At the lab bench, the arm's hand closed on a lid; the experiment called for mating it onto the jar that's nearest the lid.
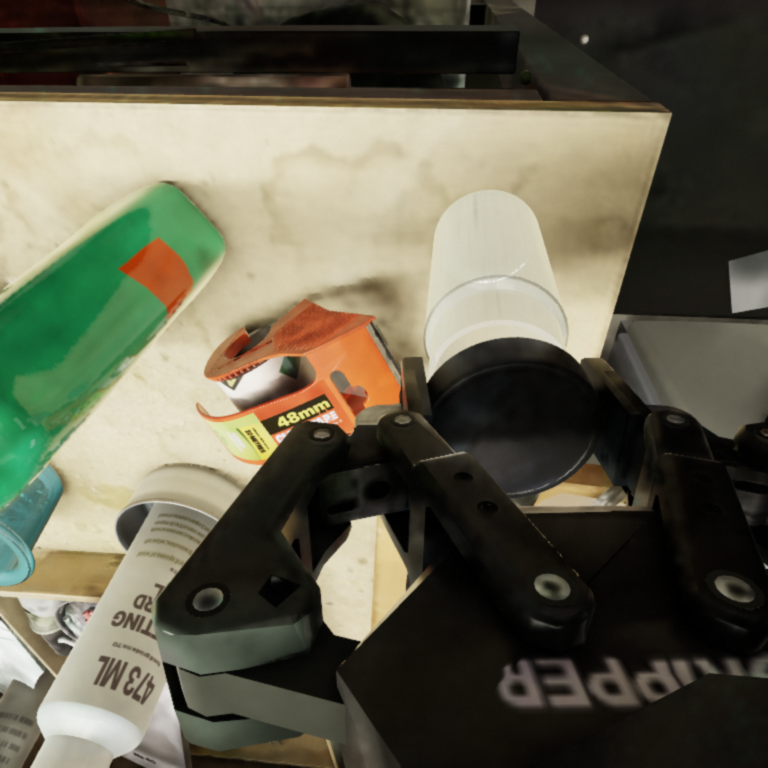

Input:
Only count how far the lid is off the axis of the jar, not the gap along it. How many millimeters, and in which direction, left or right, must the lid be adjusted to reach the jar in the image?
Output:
0.9 mm, left
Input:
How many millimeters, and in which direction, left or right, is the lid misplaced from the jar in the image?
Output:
0.9 mm, right
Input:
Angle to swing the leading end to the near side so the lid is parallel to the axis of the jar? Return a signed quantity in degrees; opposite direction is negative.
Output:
2
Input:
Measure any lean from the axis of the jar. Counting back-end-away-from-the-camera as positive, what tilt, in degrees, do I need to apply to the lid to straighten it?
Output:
2 degrees
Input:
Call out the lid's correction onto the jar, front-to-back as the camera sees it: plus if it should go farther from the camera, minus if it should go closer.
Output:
-9.3 mm
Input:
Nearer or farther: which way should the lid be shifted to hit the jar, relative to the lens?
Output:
Nearer
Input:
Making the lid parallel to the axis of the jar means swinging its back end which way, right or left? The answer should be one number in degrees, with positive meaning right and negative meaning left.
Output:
-6
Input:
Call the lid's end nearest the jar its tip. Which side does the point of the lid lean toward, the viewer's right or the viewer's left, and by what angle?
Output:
The viewer's left, 6°
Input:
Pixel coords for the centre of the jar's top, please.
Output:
[498, 379]
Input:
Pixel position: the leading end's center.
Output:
[504, 410]
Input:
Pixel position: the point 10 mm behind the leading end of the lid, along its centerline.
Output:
[509, 432]
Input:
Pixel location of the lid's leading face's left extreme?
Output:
[419, 423]
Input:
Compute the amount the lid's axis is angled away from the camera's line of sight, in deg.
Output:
39°
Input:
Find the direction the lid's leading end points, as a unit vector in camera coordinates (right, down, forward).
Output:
[0.01, -0.57, 0.82]
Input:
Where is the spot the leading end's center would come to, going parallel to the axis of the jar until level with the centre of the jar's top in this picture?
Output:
[503, 403]
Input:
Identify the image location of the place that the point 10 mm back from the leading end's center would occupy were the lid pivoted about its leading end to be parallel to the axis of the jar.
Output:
[506, 433]
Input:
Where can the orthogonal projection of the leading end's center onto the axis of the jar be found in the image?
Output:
[498, 386]
